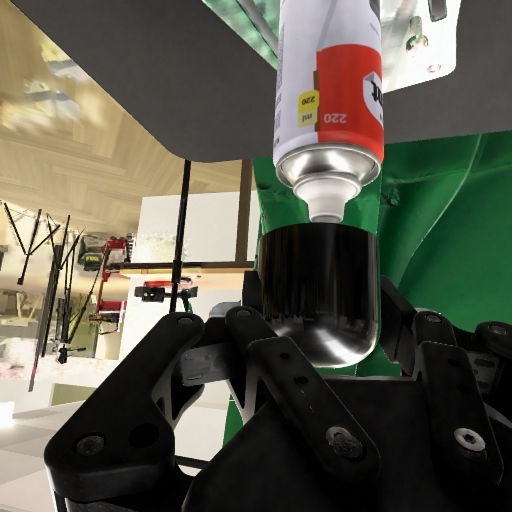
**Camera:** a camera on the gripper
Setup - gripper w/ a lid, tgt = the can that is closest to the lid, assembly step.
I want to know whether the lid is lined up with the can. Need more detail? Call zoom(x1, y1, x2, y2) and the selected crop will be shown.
zoom(250, 190, 460, 400)
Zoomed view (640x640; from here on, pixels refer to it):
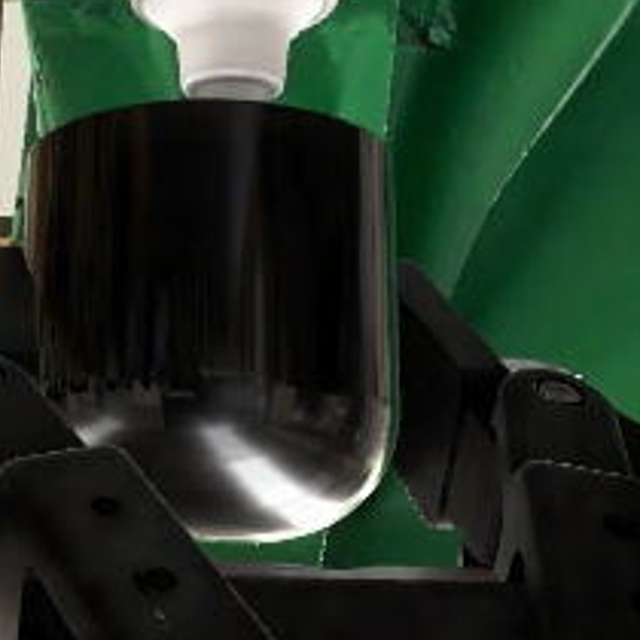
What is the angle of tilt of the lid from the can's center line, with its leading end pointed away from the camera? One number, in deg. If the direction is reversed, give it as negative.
5
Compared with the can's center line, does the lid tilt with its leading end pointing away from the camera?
Yes
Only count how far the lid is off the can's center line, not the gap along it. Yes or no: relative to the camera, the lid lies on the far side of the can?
No
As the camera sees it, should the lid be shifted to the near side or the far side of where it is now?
the far side
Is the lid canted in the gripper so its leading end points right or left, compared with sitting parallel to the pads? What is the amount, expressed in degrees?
Right, 2 degrees
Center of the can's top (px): [232, 92]
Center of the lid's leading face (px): [205, 169]
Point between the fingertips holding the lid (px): [186, 299]
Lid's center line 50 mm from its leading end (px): [202, 516]
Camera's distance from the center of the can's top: 17.7 cm
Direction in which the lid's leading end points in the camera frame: [0.06, -0.95, 0.31]
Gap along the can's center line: 13.2 mm
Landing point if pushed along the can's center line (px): [206, 85]
